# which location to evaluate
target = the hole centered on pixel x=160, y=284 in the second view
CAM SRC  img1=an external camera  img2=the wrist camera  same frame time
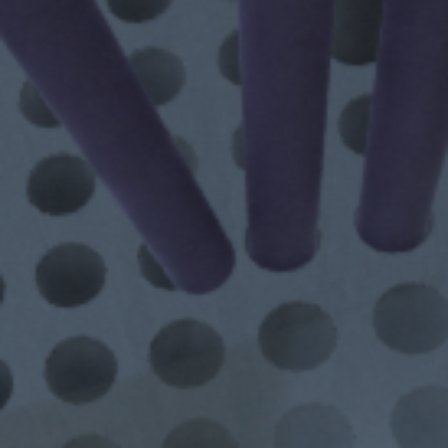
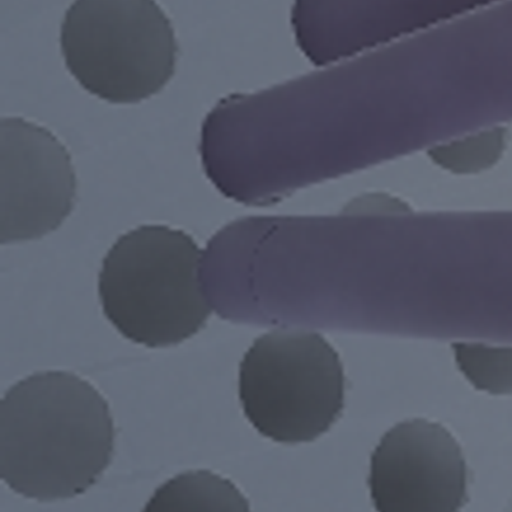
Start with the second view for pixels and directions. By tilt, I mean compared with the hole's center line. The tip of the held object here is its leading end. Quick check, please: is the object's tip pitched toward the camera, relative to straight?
No

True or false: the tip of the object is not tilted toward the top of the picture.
False

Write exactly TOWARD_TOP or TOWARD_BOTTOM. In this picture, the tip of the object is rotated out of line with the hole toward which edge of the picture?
TOWARD_TOP

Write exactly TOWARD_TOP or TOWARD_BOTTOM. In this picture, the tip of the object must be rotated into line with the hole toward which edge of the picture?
TOWARD_BOTTOM

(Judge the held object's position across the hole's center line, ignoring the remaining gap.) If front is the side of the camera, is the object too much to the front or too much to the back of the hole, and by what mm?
Too much to the back, 5.3 mm.

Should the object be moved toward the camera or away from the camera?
toward the camera
